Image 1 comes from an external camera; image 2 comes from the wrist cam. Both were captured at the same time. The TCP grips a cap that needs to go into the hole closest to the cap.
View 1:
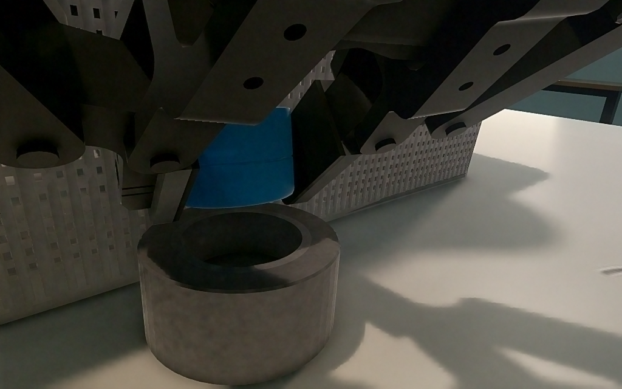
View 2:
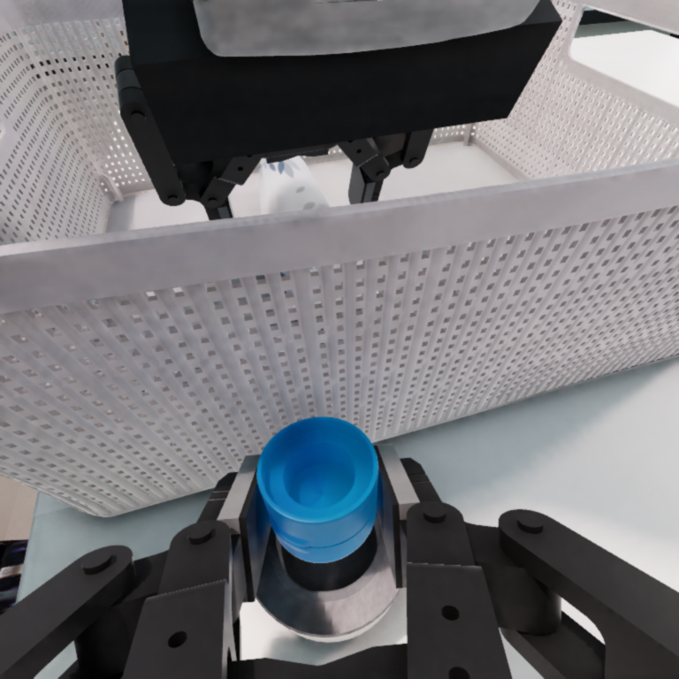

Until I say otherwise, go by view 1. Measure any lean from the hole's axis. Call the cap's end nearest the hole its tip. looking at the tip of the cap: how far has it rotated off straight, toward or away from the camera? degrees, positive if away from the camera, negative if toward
-11°

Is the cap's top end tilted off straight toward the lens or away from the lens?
Away from the lens, 11 degrees.

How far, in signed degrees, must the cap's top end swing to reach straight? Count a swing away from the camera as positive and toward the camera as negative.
-11°

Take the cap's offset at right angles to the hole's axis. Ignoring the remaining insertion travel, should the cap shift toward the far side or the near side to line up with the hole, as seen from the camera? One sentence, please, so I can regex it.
It should shift toward the near side.

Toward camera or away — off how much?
3.2 mm away from the camera.

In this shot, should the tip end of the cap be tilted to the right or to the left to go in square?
It should be tilted to the left.

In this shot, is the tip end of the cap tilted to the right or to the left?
It's tilted to the right.

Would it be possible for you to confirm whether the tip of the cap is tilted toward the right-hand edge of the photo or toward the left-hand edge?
It is tilted toward the right-hand edge.

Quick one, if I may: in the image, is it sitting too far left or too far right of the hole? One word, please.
left
